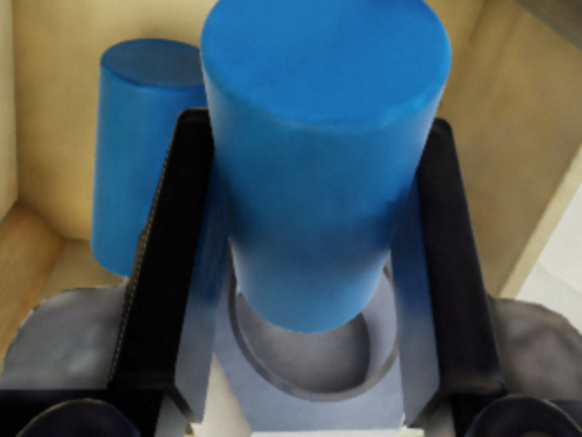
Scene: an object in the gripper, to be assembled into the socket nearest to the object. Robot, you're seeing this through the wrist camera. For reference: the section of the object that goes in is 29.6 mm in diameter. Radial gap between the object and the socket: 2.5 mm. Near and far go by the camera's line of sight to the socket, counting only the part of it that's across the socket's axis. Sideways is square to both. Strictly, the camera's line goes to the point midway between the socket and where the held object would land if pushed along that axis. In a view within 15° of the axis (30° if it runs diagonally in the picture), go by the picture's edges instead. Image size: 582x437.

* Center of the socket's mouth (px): (318, 301)
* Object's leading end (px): (308, 258)
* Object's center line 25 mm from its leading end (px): (313, 191)
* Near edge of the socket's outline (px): (280, 380)
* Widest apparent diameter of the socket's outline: 173 px
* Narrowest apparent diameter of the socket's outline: 154 px
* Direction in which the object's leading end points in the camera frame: [-0.06, 0.69, 0.72]
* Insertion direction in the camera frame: [-0.26, 0.72, 0.64]
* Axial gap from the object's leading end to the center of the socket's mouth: 8 mm
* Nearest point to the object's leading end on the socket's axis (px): (328, 283)
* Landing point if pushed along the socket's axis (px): (299, 276)
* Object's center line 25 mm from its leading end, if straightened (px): (343, 183)
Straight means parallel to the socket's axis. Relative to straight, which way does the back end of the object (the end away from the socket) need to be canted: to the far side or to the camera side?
Far side
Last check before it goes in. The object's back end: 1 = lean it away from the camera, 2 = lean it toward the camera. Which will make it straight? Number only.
1
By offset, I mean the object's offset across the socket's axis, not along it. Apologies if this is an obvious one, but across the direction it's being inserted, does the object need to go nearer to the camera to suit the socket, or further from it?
nearer
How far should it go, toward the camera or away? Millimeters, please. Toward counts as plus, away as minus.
+3 mm
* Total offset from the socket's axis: 6 mm
